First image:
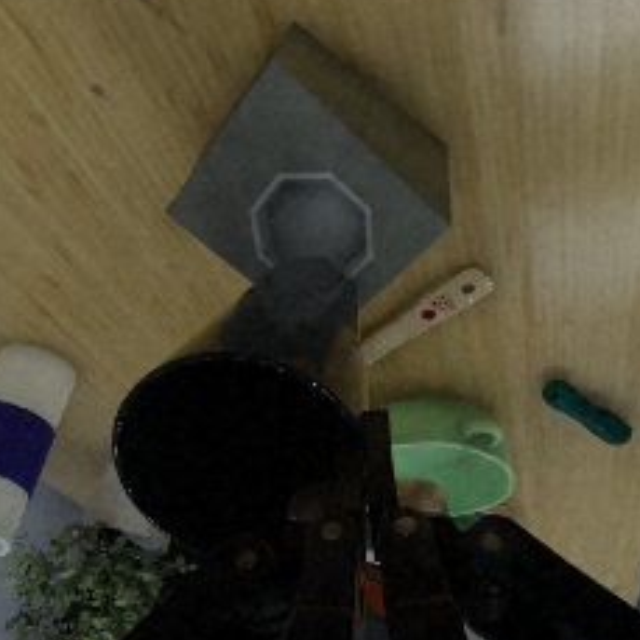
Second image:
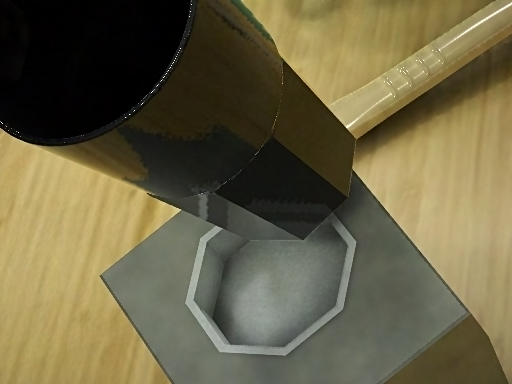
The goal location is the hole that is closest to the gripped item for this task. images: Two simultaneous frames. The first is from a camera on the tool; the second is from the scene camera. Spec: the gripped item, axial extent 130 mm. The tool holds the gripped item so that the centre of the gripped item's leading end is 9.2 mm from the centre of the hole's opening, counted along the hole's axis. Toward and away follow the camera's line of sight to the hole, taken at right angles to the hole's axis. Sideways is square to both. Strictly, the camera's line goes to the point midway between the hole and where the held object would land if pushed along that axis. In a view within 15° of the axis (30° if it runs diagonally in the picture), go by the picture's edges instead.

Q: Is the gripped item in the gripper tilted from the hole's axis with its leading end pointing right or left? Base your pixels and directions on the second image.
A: right

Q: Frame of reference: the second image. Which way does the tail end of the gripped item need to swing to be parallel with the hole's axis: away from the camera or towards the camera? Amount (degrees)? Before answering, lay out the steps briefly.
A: Leading end at (288, 171)
50 mm back along its center line: (216, 119)
If it were straight, that would be at (230, 99)
The difference has a component of 5.3 px towards the camera
At about 2.43 px/mm, that's 5.3 / 2.43 = 2.2 mm
Its tail end leans asin(2.2 / 50) = 3° that way, so its leading end points away from the camera
Final answer: away, 3 degrees

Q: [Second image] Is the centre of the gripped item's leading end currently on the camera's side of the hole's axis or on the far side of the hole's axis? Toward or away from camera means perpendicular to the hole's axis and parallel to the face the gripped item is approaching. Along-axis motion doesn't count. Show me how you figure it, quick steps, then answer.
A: The second image: leading end at (288, 171), hole at (269, 272)
The first image: leading end at (308, 304), hole at (311, 234)
Let g be the gap along the axis, d the offset away from the second image's camera, and s the offset to the right in the second image
s ≈ 27.2 mm
In the second image it looks 21.3 mm out along the axis: 0.57 g + 0.82 d - 0.03 s = 21.3
In the first image it looks 15.2 mm across the axis (right is positive): 0.98 d - 0.18 s = 15.2
Solving: g = 9.3 mm, d = 20.5 mm
Final answer: far side

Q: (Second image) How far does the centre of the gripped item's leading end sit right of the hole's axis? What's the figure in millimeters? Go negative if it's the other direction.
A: 27.2
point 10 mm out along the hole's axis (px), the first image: (307, 242)
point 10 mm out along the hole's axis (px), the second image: (258, 260)
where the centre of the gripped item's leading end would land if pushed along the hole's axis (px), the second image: (298, 183)
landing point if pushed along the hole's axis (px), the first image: (312, 295)

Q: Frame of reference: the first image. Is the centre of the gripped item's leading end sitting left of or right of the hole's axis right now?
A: right
